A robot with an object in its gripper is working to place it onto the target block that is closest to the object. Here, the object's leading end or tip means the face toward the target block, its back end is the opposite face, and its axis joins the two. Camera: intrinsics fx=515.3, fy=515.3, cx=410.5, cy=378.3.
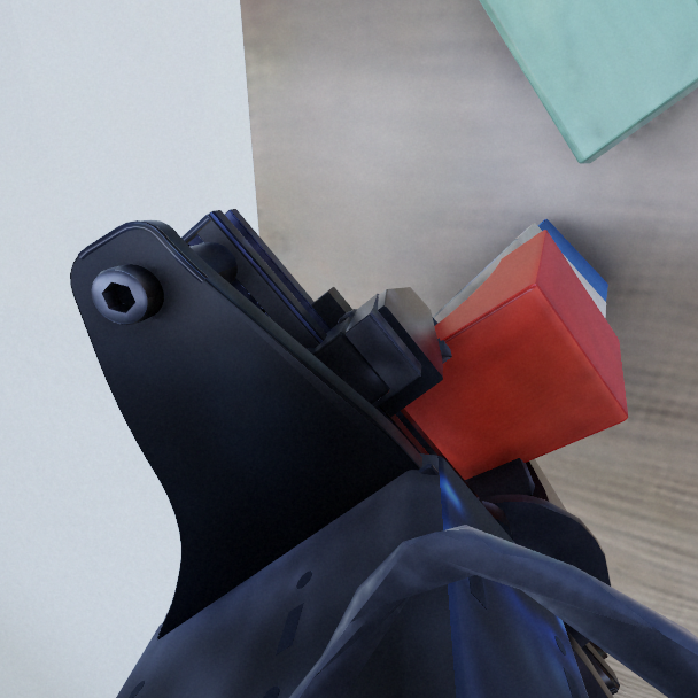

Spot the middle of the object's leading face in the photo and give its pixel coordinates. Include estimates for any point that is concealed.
(468, 353)
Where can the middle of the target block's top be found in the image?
(464, 367)
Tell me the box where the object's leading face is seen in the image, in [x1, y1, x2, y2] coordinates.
[342, 227, 622, 444]
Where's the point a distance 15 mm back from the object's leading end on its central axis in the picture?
(455, 387)
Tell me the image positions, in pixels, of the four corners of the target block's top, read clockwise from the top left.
(352, 390), (516, 235), (607, 337), (425, 469)
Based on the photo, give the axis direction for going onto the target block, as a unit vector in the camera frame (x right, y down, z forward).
[0.36, -0.37, 0.86]
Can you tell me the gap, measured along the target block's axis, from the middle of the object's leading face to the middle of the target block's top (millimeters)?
6
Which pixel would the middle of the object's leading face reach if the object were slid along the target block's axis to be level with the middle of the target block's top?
(475, 345)
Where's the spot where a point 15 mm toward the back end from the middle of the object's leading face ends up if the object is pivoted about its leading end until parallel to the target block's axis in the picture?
(450, 377)
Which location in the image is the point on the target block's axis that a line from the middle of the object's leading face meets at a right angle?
(458, 375)
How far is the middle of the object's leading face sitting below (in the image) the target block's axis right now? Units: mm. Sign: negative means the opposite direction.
-6
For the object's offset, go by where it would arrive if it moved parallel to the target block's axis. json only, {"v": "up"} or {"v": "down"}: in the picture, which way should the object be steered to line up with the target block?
{"v": "down"}
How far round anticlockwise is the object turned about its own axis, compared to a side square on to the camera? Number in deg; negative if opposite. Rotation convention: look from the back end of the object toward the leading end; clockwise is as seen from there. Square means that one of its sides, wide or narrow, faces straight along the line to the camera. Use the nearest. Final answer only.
-35
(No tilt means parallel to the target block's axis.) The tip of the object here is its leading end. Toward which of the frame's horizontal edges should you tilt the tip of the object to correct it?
Toward the bottom edge
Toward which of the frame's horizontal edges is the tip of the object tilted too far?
Toward the top edge
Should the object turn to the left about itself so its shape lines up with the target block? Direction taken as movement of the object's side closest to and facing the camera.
Yes
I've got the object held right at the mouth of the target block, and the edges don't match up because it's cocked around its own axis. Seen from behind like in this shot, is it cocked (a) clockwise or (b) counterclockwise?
a
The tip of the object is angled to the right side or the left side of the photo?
It is angled to the left side.
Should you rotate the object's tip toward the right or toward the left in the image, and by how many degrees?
Toward the right, 5°
